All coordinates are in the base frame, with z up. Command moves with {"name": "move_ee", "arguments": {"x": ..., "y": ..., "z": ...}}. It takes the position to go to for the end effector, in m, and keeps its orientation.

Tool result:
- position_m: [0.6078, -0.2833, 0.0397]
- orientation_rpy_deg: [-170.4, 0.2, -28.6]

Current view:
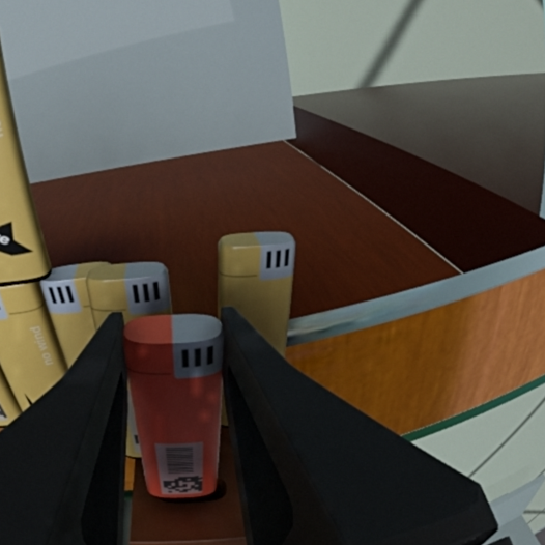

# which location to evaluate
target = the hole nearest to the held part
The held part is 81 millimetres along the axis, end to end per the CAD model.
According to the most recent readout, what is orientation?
[-170.4, 0.2, -28.6]
